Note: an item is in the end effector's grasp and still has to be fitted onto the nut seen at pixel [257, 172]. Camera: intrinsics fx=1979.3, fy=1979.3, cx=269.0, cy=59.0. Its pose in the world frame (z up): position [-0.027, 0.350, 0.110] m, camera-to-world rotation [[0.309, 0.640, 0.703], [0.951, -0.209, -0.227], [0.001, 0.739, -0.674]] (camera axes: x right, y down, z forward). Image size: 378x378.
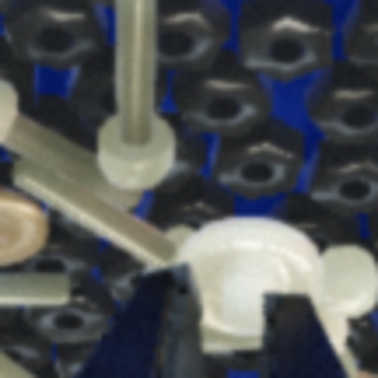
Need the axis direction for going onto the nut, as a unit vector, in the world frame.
[0.00, 0.00, -1.00]

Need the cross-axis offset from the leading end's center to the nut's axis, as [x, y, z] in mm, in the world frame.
[5.3, -1.2, 0.0]

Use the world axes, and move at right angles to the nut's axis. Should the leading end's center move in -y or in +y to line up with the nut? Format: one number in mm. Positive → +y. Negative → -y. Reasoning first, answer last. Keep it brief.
Move right ≈ 0.6 mm, along [0.32, 0.95, 0.00]
Move away from the camera ≈ 5.4 mm, along [0.95, -0.32, 0.00]
y: 0.6 × 0.95 + 5.4 × -0.32 = -1.2 mm
Answer: -1.2

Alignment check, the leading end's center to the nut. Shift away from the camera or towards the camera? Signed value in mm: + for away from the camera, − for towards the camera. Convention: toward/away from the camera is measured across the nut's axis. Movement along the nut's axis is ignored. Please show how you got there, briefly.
Leading end at (249, 270), nut at (257, 172)
Gap along the axis ≈ 14.1 mm
Pushed straight on, it lands at (250, 131)
Its miss has a component of 40.9 px towards the camera
Scale that way ≈ 7.62 px/mm
Offset = 40.9 / 7.62 = 5.4 mm
Answer: 5.4

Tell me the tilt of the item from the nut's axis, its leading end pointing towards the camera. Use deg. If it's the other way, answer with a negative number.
-8

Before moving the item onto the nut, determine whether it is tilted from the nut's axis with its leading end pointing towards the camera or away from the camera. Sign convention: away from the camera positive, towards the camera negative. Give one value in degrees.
8
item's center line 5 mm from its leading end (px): (246, 317)
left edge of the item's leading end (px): (175, 267)
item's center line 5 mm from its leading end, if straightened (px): (249, 323)
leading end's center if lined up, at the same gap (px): (256, 310)
